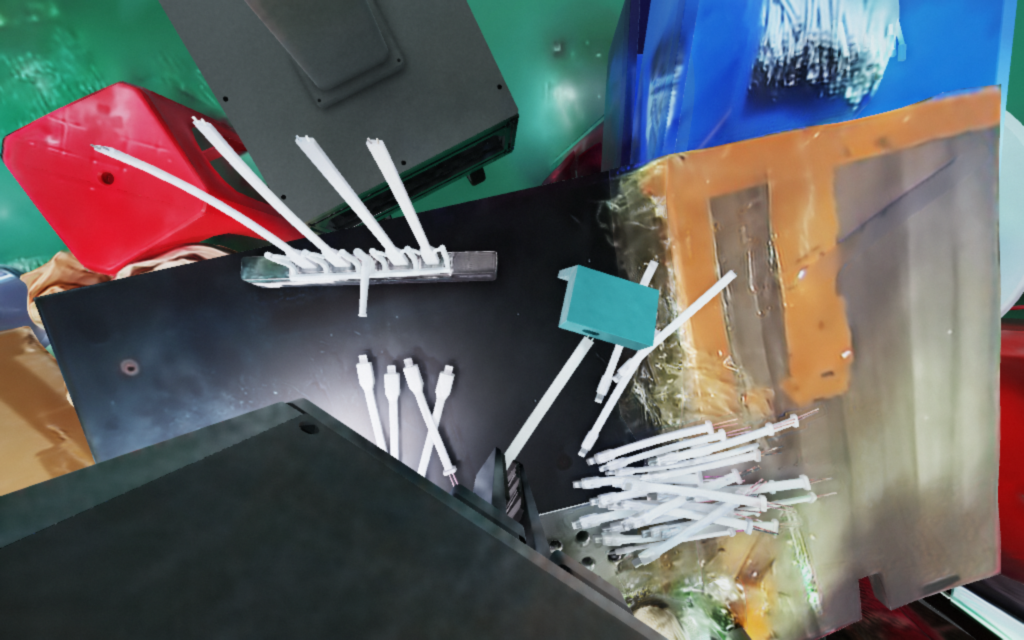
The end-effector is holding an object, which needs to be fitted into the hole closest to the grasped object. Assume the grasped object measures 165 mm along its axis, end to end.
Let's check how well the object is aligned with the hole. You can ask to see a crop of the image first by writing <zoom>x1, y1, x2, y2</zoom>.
<zoom>540, 290, 640, 390</zoom>
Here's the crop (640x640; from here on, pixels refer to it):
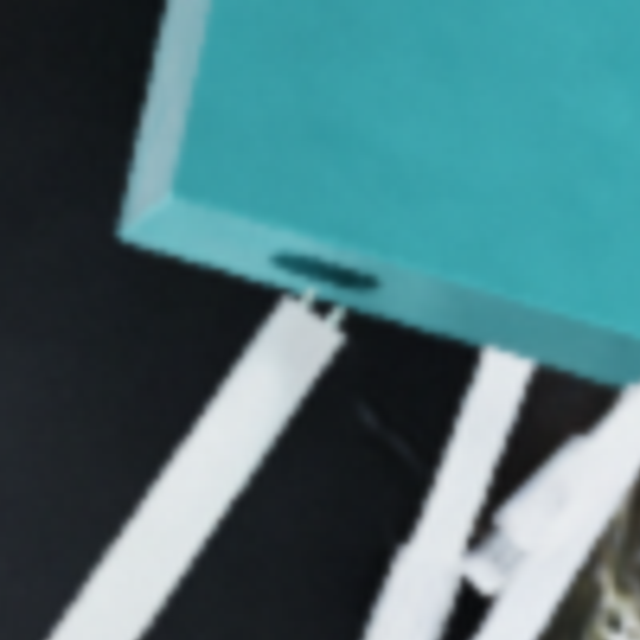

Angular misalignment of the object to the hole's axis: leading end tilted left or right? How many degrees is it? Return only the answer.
22° right

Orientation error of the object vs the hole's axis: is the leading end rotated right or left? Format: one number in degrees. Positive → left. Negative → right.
-22

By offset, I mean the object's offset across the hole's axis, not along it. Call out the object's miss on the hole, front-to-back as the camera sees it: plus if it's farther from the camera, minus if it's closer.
-5 mm

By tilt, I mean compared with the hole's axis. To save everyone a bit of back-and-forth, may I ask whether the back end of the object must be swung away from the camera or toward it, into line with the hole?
Toward

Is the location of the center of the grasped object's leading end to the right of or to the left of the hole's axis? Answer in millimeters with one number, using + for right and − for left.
+1

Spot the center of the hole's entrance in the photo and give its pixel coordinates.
[325, 272]

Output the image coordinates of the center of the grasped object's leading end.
[326, 298]

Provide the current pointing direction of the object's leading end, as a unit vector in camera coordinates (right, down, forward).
[0.56, -0.83, 0.08]

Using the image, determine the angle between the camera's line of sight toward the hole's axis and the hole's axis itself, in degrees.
72

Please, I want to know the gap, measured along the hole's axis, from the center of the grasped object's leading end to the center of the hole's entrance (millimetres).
4

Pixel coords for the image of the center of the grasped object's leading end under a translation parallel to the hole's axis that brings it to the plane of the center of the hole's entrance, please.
[333, 258]

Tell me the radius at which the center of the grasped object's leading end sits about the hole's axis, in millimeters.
5
